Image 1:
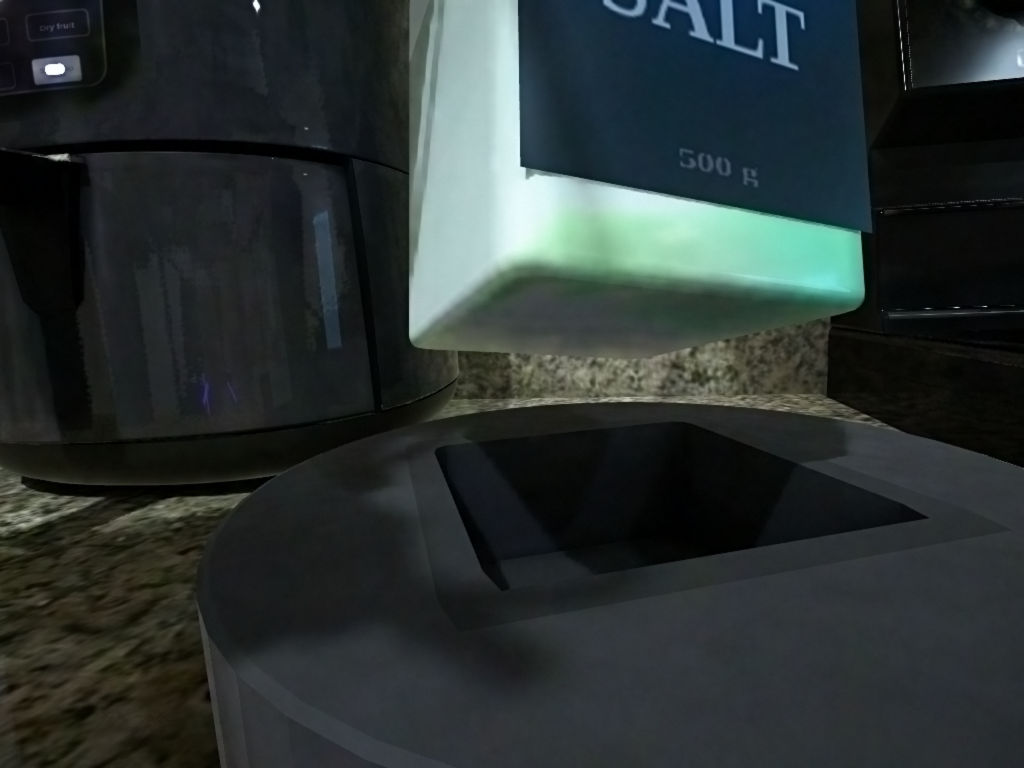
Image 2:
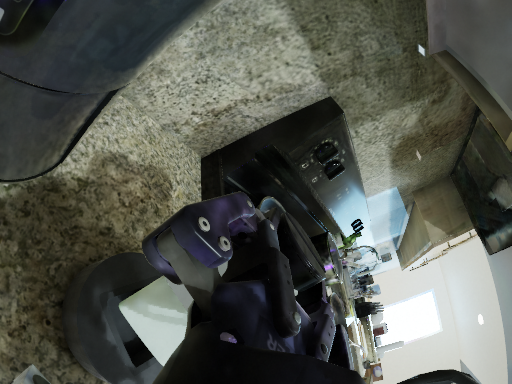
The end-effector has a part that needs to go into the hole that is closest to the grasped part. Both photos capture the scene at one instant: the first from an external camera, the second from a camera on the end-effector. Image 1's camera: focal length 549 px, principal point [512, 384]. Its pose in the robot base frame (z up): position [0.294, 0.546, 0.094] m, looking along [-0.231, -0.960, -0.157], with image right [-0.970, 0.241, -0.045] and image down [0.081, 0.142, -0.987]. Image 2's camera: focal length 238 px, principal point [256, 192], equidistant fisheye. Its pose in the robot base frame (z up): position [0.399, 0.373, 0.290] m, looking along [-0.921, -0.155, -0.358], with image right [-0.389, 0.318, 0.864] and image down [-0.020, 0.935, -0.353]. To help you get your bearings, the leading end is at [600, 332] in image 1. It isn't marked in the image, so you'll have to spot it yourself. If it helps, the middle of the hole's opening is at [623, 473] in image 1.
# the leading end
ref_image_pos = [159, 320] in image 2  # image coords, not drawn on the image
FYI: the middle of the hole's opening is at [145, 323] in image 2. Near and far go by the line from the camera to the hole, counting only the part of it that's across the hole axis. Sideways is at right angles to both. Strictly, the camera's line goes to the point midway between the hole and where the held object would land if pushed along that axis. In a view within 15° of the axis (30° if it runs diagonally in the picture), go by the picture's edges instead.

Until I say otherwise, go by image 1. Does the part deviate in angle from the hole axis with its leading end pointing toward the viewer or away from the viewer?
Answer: Toward

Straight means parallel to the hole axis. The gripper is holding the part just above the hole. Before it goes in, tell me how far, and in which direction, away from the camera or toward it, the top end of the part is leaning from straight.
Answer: 15 degrees, away from the camera

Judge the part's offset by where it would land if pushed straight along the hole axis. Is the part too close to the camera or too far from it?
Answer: Too far

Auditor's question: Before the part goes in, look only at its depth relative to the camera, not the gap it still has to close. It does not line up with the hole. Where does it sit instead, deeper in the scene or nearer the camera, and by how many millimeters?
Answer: Deeper in the scene, 2.3 mm

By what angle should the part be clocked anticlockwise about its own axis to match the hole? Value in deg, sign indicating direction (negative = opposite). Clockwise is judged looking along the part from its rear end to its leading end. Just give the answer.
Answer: -8

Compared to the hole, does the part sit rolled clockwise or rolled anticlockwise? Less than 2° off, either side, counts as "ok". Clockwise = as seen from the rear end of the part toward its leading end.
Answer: Anticlockwise

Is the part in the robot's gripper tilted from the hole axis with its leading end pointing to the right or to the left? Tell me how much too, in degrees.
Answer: 1° right

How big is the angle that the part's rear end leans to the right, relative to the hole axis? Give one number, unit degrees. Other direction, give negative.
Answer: -1
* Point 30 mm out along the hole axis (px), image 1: [621, 339]
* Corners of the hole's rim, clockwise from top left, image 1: [432, 446], [682, 419], [936, 516], [490, 594]
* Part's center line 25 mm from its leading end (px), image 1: [598, 222]
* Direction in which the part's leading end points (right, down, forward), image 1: [0.01, 1.00, -0.09]
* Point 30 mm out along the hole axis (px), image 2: [162, 323]
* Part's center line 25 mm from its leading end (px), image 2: [174, 314]
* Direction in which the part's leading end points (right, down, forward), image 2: [-0.80, 0.56, 0.22]
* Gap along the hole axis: 31.5 mm
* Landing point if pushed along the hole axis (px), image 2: [142, 320]
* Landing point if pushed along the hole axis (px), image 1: [603, 469]
